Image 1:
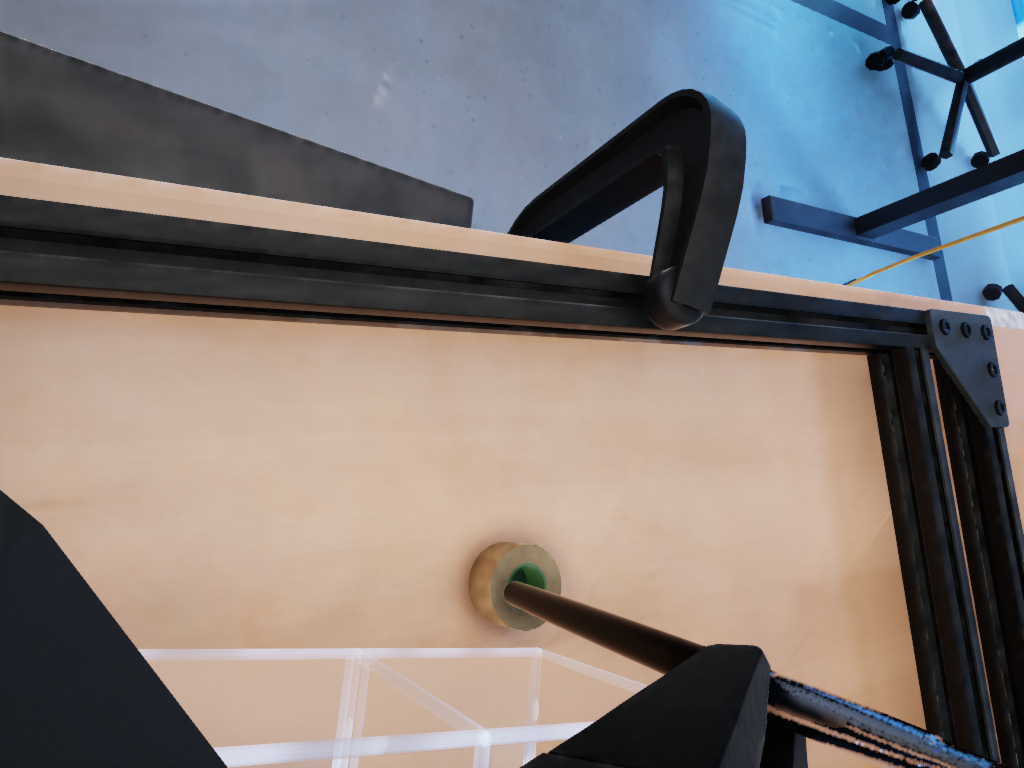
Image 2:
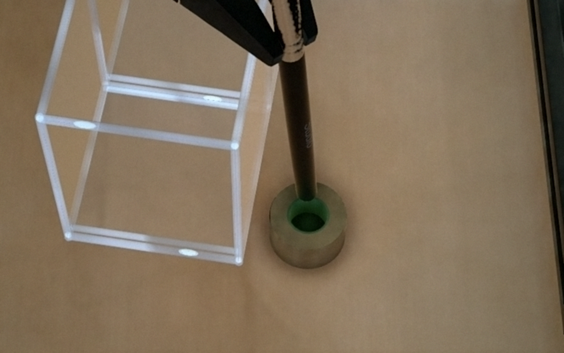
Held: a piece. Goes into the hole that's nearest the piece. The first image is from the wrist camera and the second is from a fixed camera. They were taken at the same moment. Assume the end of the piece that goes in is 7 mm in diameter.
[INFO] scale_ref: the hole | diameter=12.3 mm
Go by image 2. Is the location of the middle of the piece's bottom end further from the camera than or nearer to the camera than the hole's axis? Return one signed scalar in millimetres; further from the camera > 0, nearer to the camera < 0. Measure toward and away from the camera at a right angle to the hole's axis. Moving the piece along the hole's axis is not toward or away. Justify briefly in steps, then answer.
Image 2: leading end at [307, 194], hole at [308, 214]
Image 1: leading end at [511, 591], hole at [527, 587]
Let g be the gap along the axis, d the offset away from image 2's camera, and s the offset to the right in image 2
s ≈ -0.7 mm
In image 2 it looks 6.4 mm out along the axis: 0.45 g + 0.89 d = 6.4
In image 1 it looks -4.3 mm out along the axis: 0.52 g - 0.83 d - 0.19 s = -4.3
Solving: g = 1.6 mm, d = 6.4 mm
Final answer: 6.4
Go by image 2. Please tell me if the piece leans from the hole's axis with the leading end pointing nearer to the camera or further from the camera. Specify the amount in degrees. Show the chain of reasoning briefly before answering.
Leading end at [307, 194]
50 mm back along its center line: [297, 113]
If it were straight, that would be at [310, 116]
The difference has a component of 2.9 px further from the camera
At about 2.93 px/mm, that's 2.9 / 2.93 = 1.0 mm
Its back end leans asin(1.0 / 50) = 1° that way, so its leading end points nearer to the camera
Final answer: nearer, 1°
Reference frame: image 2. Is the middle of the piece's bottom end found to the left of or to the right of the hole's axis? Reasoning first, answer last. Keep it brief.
Leading end at [307, 194], hole at [308, 214]
Gap along the axis ≈ 1.7 mm
Pushed straight in, it lands at [306, 197]
Its miss has a component of 2.3 px to the left
Scale that way ≈ 3.1 px/mm
Offset = 2.3 / 3.1 = 0.7 mm
Final answer: left
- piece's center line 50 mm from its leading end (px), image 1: [617, 635]
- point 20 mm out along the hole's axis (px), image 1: [564, 594]
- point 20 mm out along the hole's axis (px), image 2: [309, 185]
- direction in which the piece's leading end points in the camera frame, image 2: [0.07, 0.49, 0.87]
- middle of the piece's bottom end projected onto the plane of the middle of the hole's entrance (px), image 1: [508, 591]
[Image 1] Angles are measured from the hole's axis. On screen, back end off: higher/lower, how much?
Lower, 5°
